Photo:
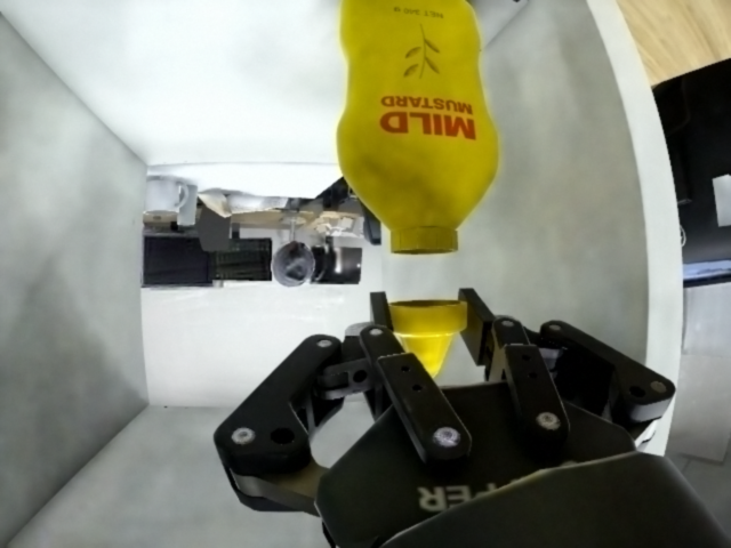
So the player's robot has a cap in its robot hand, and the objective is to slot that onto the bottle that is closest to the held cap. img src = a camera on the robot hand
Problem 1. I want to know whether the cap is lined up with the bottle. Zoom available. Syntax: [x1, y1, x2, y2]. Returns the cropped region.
[330, 180, 540, 390]
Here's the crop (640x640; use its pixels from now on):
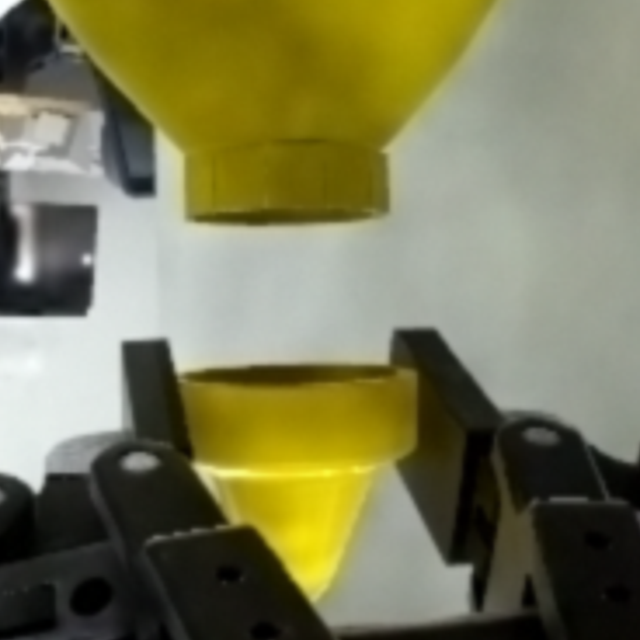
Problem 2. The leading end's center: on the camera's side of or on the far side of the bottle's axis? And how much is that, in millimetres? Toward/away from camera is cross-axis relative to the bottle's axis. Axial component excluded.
Hard to tell from this view: somewhere between 28.0 mm to the camera's side and 2.0 mm to the camera's side. I'd look again from closer, or from another side.
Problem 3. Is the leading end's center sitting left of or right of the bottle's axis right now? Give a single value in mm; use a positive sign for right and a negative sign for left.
0.1
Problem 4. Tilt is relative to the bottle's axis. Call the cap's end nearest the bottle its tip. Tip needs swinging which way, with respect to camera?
Away from the camera.
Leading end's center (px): [290, 373]
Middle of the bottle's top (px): [286, 217]
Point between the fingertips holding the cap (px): [277, 388]
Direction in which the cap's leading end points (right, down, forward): [-0.03, -1.00, 0.00]
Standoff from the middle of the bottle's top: 24.0 mm
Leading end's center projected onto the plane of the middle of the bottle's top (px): [286, 214]
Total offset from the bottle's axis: 6.2 mm
